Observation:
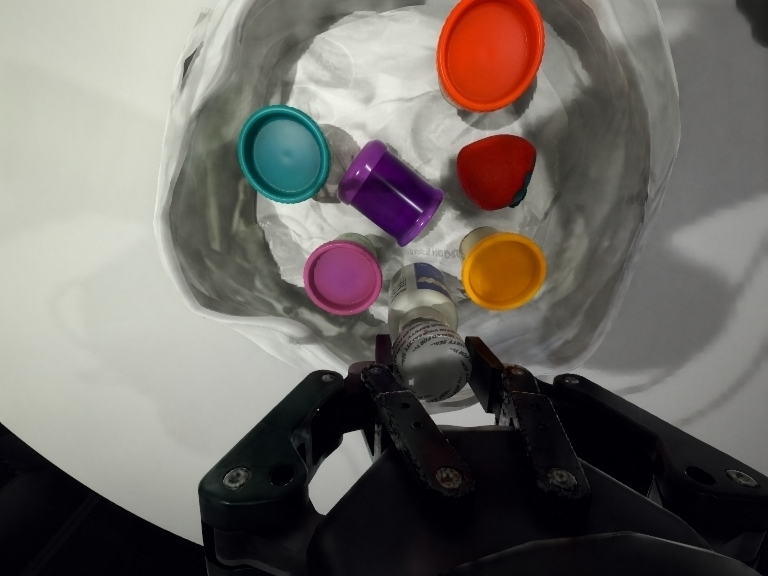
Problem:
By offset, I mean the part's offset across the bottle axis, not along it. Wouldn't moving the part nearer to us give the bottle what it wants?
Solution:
No
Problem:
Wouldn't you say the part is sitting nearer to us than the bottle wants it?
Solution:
Yes
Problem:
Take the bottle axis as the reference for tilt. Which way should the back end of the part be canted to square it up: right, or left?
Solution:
It should be canted left.
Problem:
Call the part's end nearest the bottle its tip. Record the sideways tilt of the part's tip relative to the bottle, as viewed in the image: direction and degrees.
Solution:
Left, 4.1°
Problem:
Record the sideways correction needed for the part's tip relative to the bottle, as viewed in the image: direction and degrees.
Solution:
Right, 4.1°
